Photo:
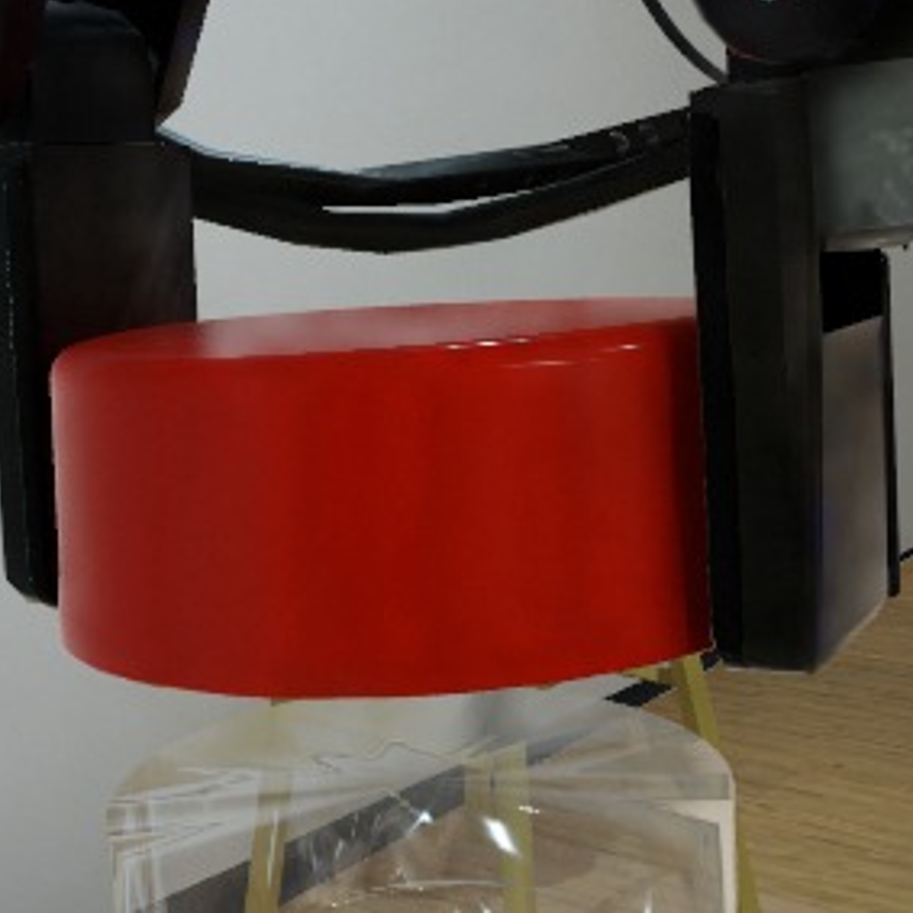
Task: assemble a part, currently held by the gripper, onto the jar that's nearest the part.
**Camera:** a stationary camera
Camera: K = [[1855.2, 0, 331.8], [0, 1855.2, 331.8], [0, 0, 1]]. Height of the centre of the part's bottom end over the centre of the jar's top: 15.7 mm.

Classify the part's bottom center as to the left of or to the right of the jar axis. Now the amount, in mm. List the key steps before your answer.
Bottom at (426, 605), jar at (416, 782)
Gap along the axis ≈ 15.7 mm
Pushed straight on, it lands at (439, 800)
Its miss has a component of 21.4 px right
Scale that way ≈ 12.59 px/mm
Offset = 21.4 / 12.59 = 1.7 mm
Answer: 1.7 mm right
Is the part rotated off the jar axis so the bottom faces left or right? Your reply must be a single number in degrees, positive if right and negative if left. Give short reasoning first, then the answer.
Bottom at (426, 605)
20 mm back along its center line: (410, 347)
If it were straight, that would be at (409, 349)
The difference has a component of 1.3 px right
At about 13.13 px/mm, that's 1.3 / 13.13 = 0.1 mm
Its upper end leans asin(0.1 / 20) = 0° that way
Answer: 0
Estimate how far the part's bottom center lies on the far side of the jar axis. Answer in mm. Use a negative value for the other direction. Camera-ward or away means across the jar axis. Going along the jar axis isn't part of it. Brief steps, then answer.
Bottom at (426, 605), jar at (416, 782)
Gap along the axis ≈ 15.7 mm
Pushed straight on, it lands at (439, 800)
Its miss has a component of 19.7 px to the near side
Scale that way ≈ 4.73 px/mm
Offset = 19.7 / 4.73 = 4.2 mm
Answer: -4.2
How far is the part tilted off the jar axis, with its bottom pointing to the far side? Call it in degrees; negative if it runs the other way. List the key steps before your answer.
If it were straight, the part would be seen about 74° from end-on
It's seen about 78° from end-on
Its upper end leans 78 - 74 = 4° to the far side, so its bottom points to the near side
Answer: -4
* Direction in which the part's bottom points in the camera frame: [0.06, 1.00, 0.06]
